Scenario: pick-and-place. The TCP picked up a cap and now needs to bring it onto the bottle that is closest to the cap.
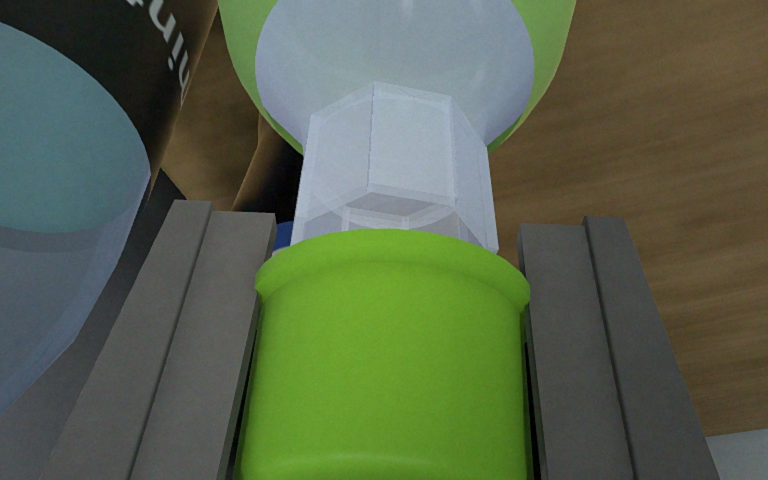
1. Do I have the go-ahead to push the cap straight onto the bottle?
No. Tilt the cap's back end 8 deg nearer to the camera, pivoting on its leading end. Then push it straight on.
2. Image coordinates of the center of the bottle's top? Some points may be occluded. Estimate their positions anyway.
(390, 260)
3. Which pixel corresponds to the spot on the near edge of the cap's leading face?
(392, 228)
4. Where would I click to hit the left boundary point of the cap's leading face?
(252, 302)
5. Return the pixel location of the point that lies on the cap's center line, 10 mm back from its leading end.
(387, 389)
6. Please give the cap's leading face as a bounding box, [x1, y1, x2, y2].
[251, 228, 534, 365]
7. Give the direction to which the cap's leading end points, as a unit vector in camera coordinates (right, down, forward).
[0.05, -0.83, 0.56]
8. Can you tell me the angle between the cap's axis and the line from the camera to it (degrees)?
62 deg
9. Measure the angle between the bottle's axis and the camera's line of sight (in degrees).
49 deg
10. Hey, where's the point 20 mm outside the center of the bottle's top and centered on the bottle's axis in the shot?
(387, 403)
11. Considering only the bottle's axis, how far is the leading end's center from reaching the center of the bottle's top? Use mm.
7.8 mm
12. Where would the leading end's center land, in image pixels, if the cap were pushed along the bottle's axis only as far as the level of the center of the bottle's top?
(392, 258)
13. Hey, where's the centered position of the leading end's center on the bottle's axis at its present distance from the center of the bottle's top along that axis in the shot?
(389, 310)
